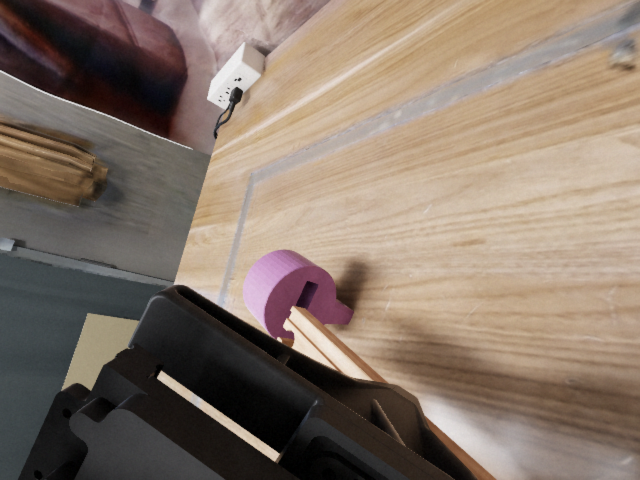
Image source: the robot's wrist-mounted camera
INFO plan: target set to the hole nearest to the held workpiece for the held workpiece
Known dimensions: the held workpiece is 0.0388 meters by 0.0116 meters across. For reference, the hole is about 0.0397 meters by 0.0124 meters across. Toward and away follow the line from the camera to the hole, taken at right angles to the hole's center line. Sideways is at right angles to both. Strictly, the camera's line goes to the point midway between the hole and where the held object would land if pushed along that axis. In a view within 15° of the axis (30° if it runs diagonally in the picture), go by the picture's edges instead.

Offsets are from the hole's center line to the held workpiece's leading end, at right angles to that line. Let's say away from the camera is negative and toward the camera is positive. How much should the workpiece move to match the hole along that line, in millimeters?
-15.9 mm
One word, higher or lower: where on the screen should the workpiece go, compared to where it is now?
higher
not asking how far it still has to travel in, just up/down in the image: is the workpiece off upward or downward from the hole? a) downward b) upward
a
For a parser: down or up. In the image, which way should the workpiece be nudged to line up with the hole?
up
